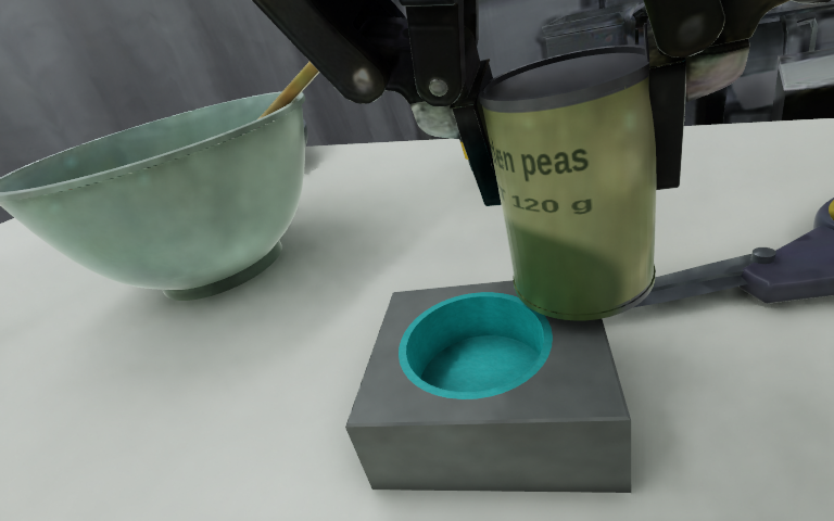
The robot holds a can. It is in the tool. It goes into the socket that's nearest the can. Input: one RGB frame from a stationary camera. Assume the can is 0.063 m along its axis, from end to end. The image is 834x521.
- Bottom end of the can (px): [580, 275]
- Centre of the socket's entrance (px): [473, 338]
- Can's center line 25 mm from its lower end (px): [573, 205]
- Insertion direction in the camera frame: [0.22, 0.85, 0.48]
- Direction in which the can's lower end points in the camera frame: [0.26, 0.83, 0.50]
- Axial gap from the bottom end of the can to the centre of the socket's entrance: 7.5 mm
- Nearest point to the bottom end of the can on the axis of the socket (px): [469, 319]
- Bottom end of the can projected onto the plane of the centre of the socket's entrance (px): [581, 294]
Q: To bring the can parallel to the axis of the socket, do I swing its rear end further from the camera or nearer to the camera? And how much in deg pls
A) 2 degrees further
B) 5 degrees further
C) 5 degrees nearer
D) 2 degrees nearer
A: A
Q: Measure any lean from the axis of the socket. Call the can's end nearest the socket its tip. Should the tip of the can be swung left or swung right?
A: It should be swung left.
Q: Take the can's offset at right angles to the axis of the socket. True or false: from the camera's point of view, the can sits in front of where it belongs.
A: False
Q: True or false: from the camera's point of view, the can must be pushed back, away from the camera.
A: False
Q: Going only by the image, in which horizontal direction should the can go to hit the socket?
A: Leftward
